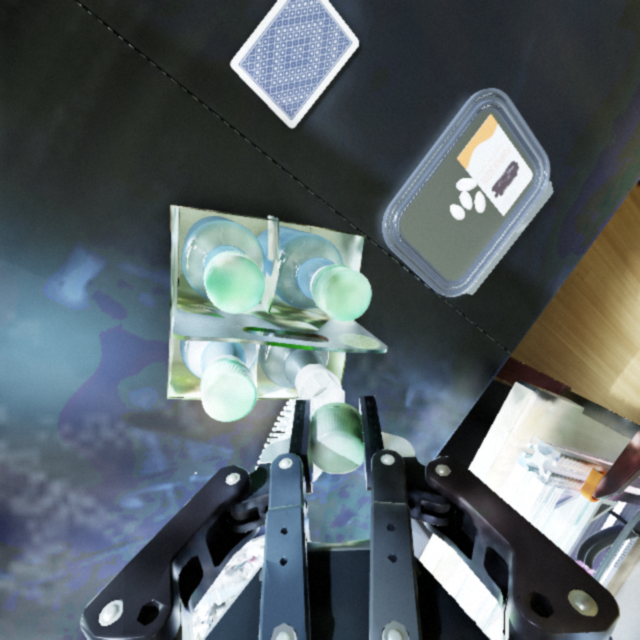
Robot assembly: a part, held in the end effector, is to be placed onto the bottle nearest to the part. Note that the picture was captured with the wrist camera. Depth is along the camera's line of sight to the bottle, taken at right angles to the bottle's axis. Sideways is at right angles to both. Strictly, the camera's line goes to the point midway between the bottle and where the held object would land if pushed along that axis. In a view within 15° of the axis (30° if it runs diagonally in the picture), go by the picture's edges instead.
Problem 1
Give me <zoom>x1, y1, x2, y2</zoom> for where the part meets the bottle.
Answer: <zoom>290, 370, 390, 470</zoom>
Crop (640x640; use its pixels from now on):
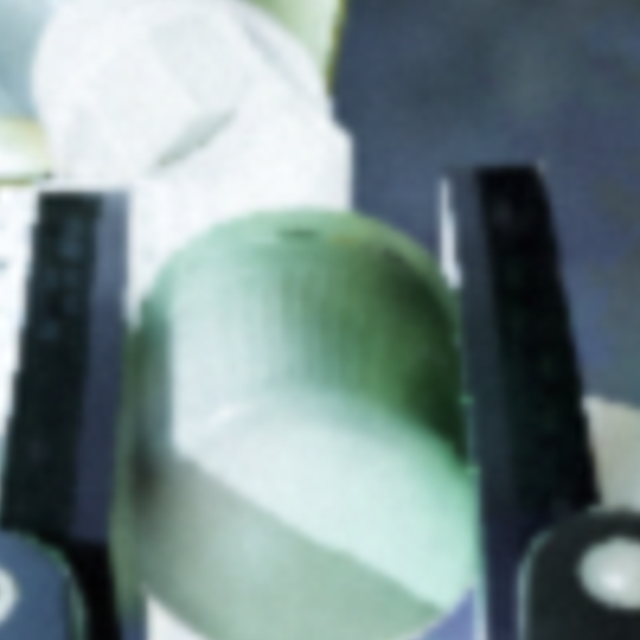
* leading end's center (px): (300, 337)
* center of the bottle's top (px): (237, 201)
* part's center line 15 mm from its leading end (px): (304, 485)
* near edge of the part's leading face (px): (223, 217)
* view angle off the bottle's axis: 35°
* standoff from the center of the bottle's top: 16.0 mm
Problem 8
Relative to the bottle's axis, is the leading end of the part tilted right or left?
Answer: right
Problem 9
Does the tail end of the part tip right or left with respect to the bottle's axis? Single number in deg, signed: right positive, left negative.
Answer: -21
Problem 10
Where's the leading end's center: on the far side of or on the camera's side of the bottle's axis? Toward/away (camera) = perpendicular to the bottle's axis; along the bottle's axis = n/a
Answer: far side
